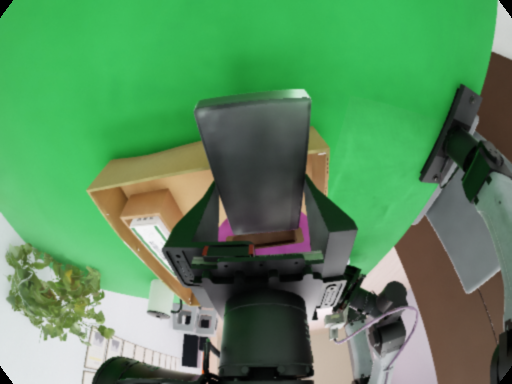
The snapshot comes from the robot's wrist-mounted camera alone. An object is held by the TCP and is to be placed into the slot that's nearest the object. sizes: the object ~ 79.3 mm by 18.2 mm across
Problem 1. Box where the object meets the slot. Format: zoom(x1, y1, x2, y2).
zoom(110, 10, 380, 280)
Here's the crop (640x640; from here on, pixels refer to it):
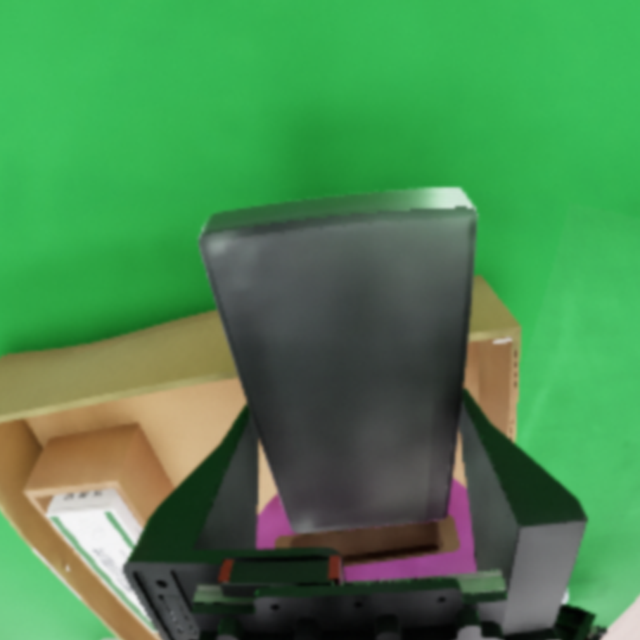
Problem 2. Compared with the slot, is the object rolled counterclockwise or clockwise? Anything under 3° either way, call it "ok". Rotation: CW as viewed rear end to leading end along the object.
ok
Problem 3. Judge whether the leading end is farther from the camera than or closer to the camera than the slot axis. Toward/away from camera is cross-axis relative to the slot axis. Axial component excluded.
Farther
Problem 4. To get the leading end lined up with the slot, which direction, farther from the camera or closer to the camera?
Closer
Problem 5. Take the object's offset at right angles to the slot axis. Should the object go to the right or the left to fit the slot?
It should go to the left.
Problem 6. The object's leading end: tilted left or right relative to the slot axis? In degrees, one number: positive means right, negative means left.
-2
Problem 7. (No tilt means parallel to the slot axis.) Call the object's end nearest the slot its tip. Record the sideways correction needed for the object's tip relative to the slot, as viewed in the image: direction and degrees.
Right, 2°
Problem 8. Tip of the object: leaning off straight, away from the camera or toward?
Away
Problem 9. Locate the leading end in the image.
[368, 514]
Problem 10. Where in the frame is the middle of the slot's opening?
[364, 544]
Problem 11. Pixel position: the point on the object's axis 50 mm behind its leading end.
[362, 453]
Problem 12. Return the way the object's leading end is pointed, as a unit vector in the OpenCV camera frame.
[0.09, 0.65, 0.75]
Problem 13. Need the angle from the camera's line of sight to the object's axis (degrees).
32°
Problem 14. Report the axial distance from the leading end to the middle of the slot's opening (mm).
18.5 mm
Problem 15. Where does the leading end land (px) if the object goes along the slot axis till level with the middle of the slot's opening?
[372, 535]
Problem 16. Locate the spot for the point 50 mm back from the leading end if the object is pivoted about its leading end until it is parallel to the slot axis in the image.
[355, 444]
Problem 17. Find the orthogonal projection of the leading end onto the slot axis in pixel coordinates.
[360, 524]
